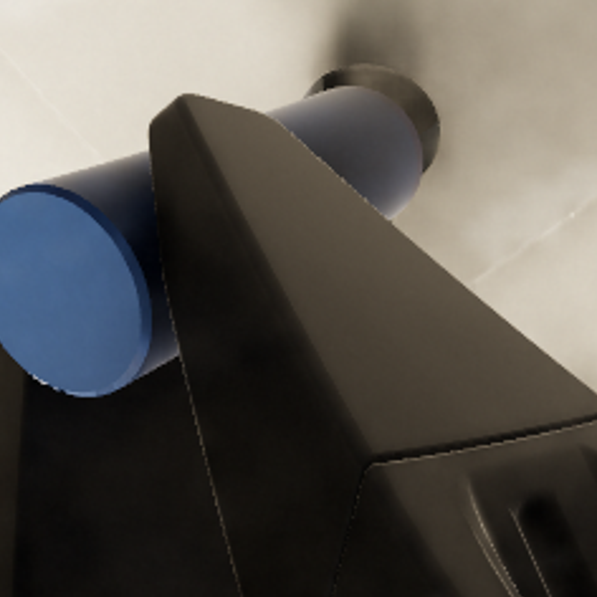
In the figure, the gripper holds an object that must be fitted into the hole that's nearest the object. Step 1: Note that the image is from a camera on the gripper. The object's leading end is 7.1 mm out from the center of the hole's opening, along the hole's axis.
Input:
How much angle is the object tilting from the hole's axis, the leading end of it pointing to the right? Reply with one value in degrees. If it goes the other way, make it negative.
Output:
+18
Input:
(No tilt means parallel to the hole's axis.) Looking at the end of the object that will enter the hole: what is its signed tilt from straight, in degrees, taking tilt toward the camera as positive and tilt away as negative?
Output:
-8°
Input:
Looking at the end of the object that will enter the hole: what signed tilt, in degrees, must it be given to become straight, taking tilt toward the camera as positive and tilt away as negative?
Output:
8°
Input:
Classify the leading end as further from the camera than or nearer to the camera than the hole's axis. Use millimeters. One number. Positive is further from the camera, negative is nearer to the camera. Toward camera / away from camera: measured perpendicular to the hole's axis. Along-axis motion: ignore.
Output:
-0.4
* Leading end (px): [355, 156]
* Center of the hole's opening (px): [367, 131]
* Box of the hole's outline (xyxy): [297, 65, 440, 192]
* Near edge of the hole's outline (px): [392, 70]
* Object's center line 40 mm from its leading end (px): [132, 261]
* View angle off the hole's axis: 29 degrees
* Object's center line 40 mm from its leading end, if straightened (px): [247, 391]
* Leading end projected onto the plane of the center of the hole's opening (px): [367, 128]
